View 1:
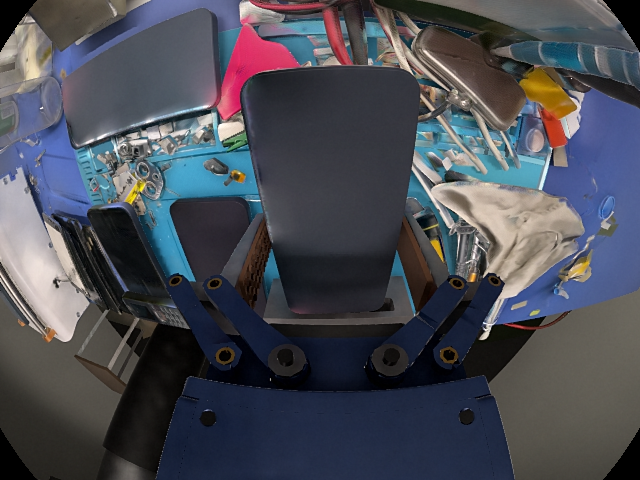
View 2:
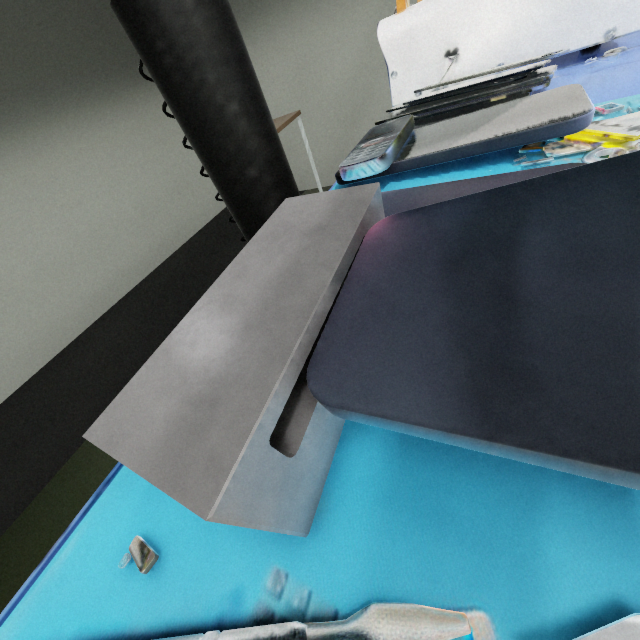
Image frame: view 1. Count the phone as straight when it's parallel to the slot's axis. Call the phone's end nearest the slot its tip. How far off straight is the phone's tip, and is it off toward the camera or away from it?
9°, away from the camera

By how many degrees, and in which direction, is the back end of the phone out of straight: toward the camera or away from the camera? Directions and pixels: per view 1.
9°, toward the camera

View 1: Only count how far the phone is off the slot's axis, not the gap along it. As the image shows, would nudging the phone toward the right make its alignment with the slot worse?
No

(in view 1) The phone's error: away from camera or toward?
Toward the camera.

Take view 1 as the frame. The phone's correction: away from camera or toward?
Away from the camera.

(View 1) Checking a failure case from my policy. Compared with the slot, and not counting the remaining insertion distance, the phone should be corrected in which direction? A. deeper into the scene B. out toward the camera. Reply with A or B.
A
